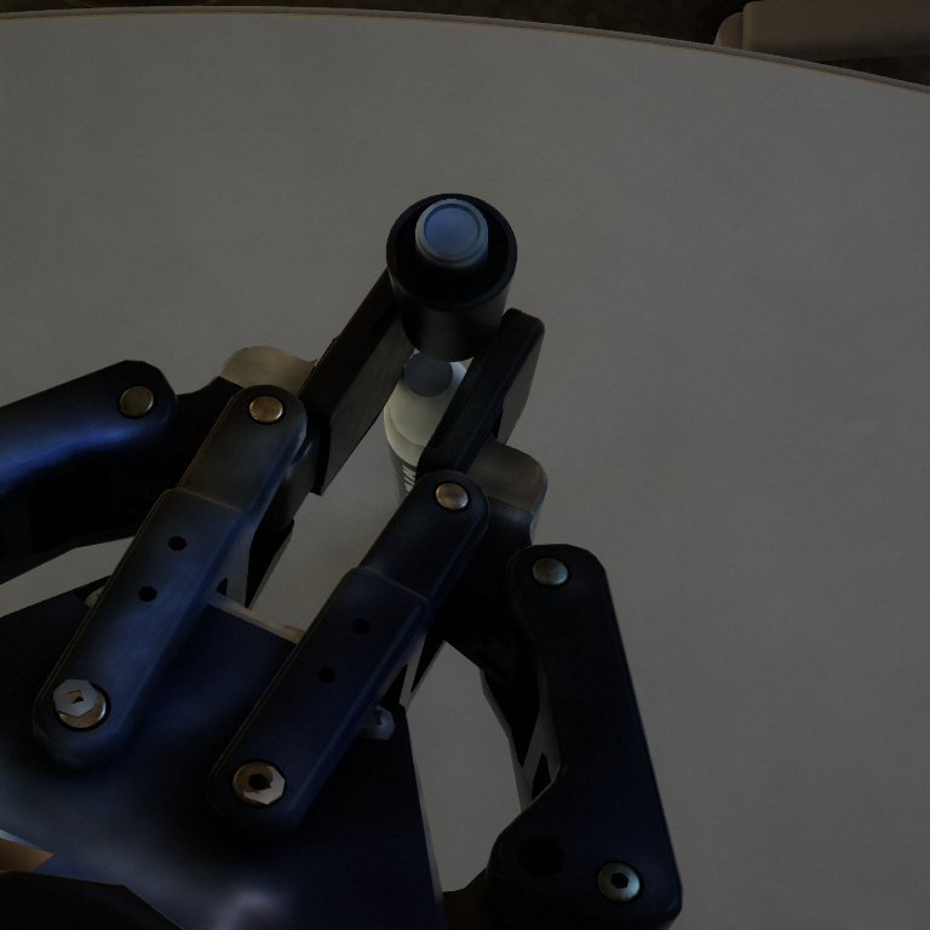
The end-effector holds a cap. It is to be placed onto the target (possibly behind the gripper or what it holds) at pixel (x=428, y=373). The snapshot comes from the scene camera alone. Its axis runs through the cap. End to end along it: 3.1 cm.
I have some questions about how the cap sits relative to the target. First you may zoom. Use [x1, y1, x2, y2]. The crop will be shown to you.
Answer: [330, 230, 600, 500]
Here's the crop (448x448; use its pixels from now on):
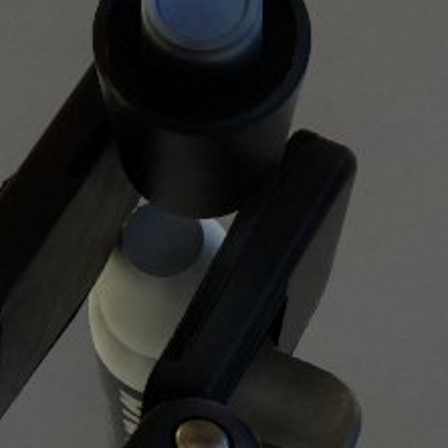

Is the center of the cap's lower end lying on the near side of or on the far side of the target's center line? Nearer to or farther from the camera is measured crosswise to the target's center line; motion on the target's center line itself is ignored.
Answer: far side

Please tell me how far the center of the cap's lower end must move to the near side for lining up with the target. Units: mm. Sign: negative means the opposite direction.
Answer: 4

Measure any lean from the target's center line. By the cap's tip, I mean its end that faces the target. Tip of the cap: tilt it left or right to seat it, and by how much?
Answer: Right by 1.5°

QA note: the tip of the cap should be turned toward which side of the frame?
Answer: Right

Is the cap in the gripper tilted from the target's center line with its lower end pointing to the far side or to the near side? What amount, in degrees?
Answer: 4.5° to the near side
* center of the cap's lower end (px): (200,146)
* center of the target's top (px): (163,238)
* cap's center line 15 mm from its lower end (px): (201,77)
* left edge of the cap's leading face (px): (117,151)
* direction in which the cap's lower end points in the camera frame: [-0.01, 0.34, 0.94]
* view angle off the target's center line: 18.0°
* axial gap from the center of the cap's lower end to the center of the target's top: 15 mm
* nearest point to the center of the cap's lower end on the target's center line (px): (158,188)
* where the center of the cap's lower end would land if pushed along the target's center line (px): (203,198)
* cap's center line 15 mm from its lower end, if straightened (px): (197,90)
